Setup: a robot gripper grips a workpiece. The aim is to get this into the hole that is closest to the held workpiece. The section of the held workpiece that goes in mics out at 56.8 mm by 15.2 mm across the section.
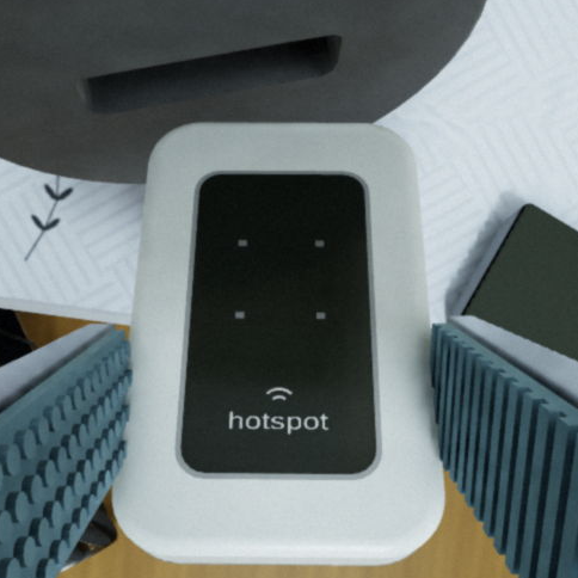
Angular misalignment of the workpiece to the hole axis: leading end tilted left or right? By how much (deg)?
Right, 10°
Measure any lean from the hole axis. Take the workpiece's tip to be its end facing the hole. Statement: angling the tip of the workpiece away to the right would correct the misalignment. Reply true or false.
false
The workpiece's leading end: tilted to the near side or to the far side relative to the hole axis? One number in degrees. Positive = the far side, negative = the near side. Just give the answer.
23
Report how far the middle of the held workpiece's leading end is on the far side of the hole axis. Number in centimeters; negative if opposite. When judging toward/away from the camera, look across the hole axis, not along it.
0.24
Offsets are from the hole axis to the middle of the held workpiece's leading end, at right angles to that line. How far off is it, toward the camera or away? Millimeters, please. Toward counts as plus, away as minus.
-2.4 mm
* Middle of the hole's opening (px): (211, 76)
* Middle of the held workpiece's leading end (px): (282, 142)
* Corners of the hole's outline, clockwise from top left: (71, 80), (344, 32), (335, 73), (92, 117)
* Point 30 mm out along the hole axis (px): (237, 210)
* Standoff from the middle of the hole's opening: 1.63 cm
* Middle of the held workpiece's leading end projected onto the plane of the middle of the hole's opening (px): (269, 70)
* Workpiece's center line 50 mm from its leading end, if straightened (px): (324, 361)
